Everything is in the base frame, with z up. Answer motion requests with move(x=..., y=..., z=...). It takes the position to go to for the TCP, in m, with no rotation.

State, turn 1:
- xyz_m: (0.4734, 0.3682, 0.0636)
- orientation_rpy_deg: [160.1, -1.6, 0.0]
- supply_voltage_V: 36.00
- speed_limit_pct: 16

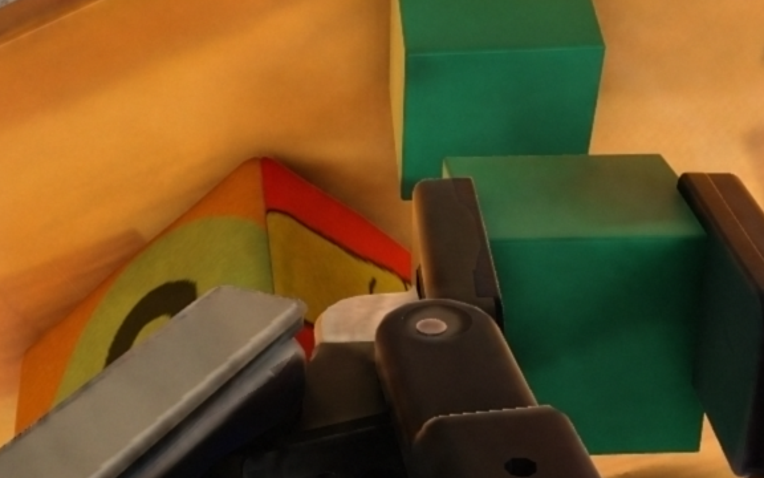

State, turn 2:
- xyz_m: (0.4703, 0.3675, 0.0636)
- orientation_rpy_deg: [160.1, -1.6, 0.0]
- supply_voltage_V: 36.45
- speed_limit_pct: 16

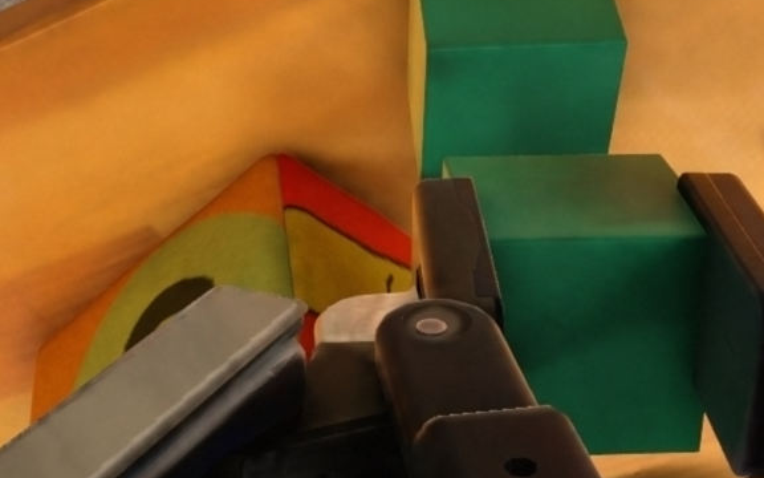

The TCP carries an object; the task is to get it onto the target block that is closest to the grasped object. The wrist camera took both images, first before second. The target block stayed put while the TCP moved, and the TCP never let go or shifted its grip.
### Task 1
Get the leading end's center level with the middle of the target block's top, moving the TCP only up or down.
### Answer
move(x=0.4703, y=0.3675, z=0.0353)

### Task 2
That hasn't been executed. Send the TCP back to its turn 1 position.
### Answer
move(x=0.4734, y=0.3682, z=0.0636)
